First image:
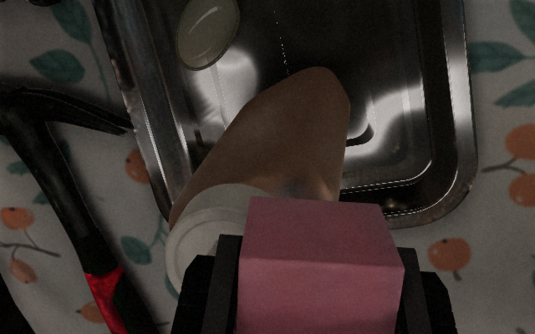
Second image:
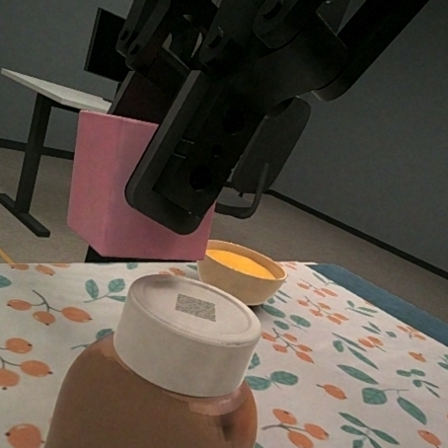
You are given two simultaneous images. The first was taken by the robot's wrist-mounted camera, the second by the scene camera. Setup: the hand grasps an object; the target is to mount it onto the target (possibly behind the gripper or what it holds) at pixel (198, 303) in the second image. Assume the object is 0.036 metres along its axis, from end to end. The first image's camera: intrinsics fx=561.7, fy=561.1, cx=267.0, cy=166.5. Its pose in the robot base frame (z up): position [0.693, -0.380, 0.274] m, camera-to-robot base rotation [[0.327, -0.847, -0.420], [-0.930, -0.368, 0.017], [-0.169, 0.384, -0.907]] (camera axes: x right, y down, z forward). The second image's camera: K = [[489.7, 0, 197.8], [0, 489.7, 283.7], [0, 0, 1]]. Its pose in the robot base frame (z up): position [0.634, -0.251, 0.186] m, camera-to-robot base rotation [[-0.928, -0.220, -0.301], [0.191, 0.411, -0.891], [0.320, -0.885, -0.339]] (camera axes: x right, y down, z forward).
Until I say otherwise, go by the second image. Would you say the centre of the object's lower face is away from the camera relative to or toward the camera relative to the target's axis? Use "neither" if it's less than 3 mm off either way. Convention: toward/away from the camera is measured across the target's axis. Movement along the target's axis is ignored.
away
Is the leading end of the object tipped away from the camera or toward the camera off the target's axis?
toward
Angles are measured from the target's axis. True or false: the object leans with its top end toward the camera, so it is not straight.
False
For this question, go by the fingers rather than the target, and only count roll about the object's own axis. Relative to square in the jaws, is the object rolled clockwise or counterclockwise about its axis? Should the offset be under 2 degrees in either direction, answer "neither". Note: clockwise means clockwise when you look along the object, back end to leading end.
neither
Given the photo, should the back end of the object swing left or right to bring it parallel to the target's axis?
right
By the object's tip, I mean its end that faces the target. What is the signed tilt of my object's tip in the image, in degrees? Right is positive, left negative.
8°
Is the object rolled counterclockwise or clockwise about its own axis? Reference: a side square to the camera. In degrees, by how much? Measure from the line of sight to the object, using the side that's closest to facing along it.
counterclockwise, 25 degrees
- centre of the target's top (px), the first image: (225, 268)
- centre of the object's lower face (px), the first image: (310, 253)
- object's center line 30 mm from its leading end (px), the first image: (315, 313)
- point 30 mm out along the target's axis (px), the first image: (198, 331)
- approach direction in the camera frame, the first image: [0.17, -0.38, 0.91]
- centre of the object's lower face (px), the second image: (132, 242)
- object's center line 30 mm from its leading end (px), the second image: (147, 145)
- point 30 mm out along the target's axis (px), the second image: (233, 207)
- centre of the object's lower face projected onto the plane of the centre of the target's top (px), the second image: (127, 261)
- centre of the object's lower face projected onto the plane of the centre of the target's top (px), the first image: (312, 241)
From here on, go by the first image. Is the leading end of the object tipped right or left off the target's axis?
left
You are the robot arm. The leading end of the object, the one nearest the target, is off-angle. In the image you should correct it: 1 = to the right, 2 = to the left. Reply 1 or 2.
1
